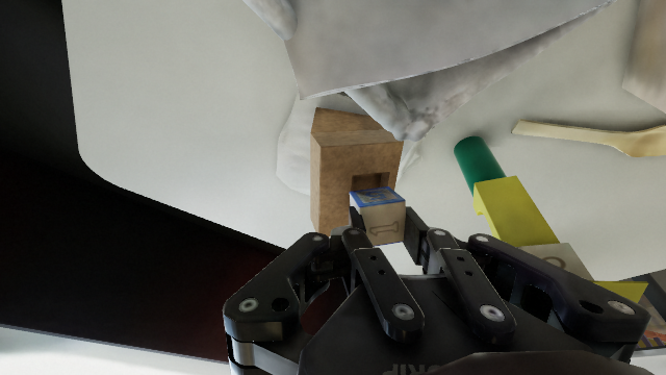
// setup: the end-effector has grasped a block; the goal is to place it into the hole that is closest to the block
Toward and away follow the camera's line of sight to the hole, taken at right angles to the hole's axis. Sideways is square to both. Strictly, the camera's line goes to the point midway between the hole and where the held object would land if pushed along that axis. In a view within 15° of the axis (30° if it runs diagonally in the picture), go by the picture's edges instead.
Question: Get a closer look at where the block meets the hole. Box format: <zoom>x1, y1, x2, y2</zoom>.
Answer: <zoom>300, 130, 410, 240</zoom>
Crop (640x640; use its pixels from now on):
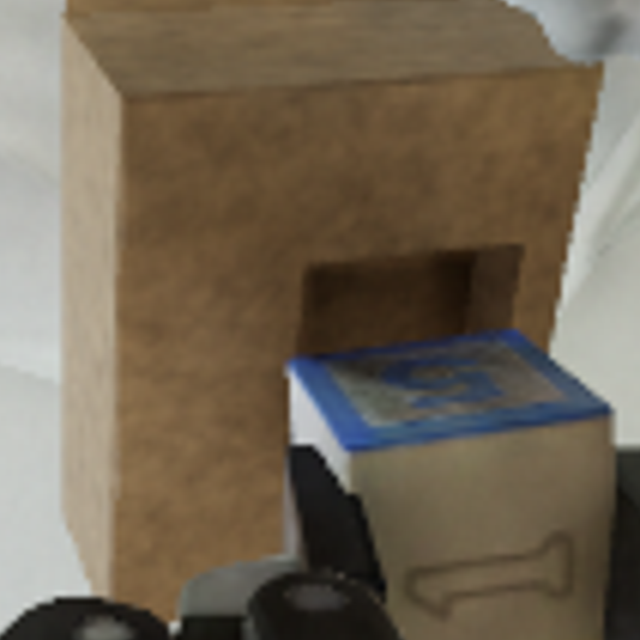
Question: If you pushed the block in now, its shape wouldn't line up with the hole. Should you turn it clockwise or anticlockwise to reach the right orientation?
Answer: Turn it clockwise.
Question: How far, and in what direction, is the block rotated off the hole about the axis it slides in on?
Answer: 5 degrees counterclockwise
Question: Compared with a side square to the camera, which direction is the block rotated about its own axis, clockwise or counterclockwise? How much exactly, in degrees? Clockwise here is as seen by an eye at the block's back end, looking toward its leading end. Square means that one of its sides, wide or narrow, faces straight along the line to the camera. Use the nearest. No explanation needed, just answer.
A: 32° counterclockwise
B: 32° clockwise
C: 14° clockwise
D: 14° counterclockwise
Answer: B
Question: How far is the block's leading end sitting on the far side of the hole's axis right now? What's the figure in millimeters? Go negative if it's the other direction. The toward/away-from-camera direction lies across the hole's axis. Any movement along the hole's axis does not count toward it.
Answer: 2
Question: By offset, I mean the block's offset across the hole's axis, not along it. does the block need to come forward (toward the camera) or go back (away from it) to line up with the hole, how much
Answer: forward, 2 mm
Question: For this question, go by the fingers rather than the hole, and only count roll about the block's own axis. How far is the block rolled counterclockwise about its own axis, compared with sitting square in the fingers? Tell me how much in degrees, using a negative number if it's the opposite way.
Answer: 6
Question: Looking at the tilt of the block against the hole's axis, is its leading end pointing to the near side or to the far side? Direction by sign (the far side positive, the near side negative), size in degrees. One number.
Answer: 16
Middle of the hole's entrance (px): (403, 358)
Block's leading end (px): (407, 452)
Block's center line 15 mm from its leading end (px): (443, 498)
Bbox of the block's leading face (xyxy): [286, 325, 521, 574]
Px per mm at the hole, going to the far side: 5.7
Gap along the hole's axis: 13 mm
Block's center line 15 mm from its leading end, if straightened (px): (460, 521)
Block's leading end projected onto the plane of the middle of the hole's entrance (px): (368, 400)
